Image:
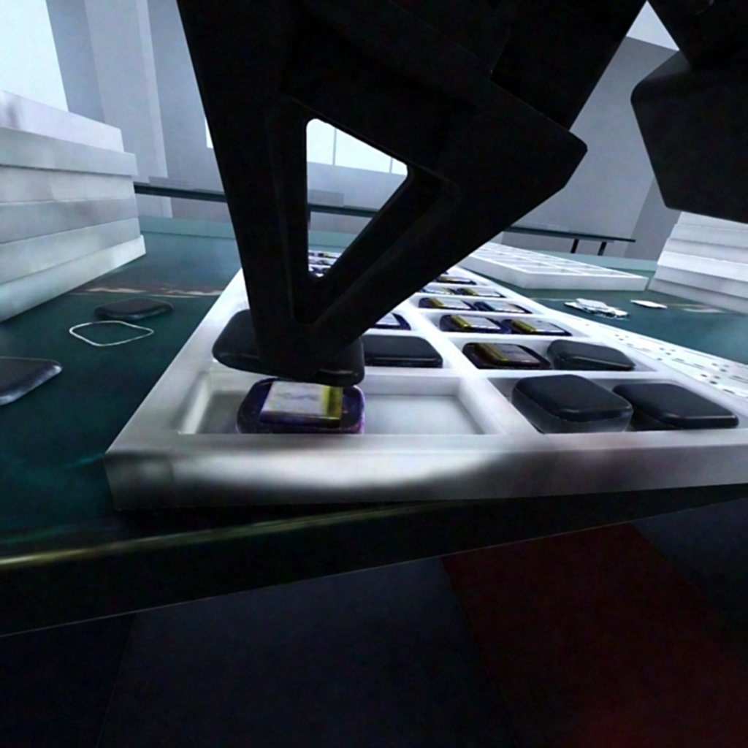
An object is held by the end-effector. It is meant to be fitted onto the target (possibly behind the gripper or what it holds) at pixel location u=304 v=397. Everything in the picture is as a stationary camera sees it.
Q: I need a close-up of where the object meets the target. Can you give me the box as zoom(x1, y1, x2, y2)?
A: zoom(140, 280, 370, 510)
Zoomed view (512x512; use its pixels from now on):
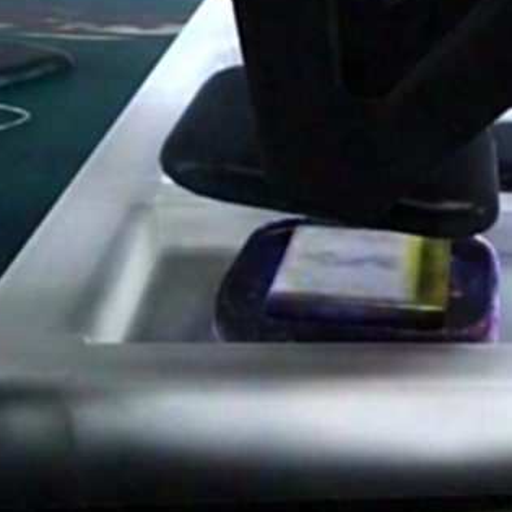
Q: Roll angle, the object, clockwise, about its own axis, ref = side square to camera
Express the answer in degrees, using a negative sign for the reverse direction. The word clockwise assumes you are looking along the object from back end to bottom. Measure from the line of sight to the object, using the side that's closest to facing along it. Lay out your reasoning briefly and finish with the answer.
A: Across its bottom, its midline runs from (181, 118) to (497, 179)
Square to the camera, that would run from (179, 122) to (496, 176)
So it's rolled about 2° clockwise
Answer: 2
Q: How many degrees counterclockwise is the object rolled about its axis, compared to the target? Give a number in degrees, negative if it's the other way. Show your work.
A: Across its bottom, its midline runs from (181, 118) to (497, 179)
Matched to the target, that would run from (182, 116) to (497, 181)
So it's rolled about 2° counterclockwise
Answer: 2
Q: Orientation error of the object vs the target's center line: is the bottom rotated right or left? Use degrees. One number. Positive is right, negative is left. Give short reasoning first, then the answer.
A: Bottom at (344, 150)
10 mm back along its center line: (354, 89)
If it were straight, that would be at (345, 84)
The difference has a component of 9.0 px right
At about 7.21 px/mm, that's 9.0 / 7.21 = 1.2 mm
Its back end leans asin(1.2 / 10) = 7° that way, so its bottom points left
Answer: -7
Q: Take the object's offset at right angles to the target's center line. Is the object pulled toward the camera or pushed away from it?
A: pulled
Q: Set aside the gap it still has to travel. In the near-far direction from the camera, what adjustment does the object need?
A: Move it farther from the camera.
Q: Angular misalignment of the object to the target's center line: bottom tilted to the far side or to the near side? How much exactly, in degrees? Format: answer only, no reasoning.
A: 7 degrees to the far side
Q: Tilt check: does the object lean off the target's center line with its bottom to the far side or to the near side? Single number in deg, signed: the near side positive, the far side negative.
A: -7
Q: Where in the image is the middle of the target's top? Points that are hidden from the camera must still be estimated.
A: (365, 261)
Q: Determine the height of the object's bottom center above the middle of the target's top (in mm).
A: 26.1
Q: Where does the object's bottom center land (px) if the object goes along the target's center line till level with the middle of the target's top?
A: (342, 300)
